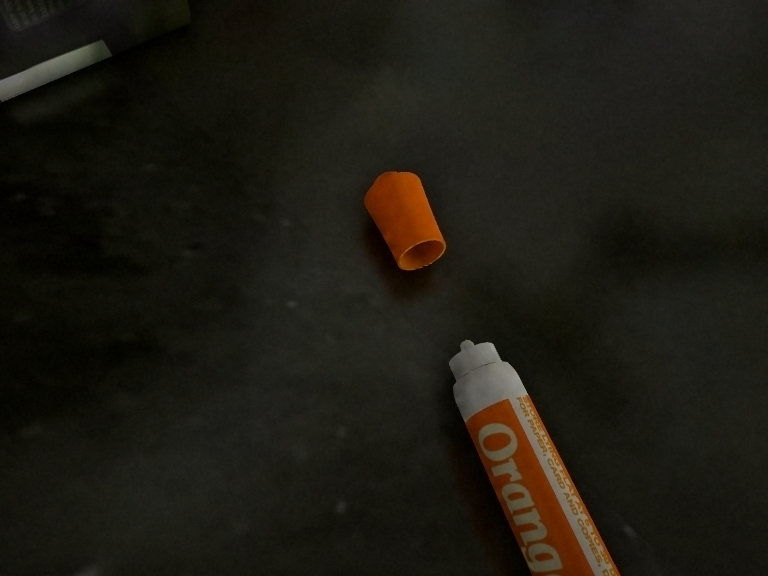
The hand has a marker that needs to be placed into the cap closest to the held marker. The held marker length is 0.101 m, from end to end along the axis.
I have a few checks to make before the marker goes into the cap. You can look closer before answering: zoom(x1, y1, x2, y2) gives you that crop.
zoom(250, 140, 610, 500)
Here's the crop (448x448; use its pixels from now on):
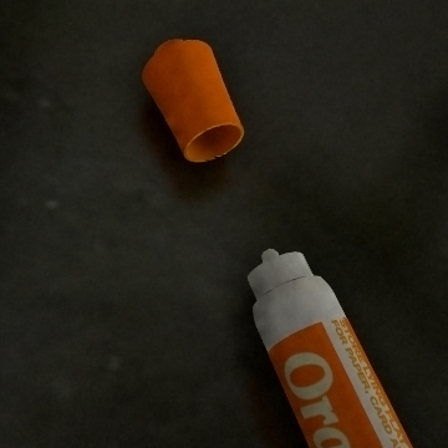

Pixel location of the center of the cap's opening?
(214, 143)

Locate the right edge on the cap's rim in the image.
(240, 130)

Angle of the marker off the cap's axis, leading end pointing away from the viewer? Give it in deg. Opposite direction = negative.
+1

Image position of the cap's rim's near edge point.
(207, 130)

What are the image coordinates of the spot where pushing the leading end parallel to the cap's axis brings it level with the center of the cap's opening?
(213, 137)

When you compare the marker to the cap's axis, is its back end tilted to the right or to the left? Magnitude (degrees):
0 degrees

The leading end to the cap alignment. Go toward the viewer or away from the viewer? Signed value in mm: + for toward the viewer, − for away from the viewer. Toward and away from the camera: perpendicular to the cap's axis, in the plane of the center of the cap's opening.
-2.5

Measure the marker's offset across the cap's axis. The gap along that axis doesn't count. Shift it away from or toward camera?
Away

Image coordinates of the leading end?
(266, 250)

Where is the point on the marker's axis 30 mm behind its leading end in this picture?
(331, 386)

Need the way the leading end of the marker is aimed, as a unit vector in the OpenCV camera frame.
[-0.35, -0.82, 0.46]

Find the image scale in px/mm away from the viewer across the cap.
2.1

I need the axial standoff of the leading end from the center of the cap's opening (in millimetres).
29.4 mm

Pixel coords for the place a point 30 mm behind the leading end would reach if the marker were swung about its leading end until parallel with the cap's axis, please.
(332, 386)
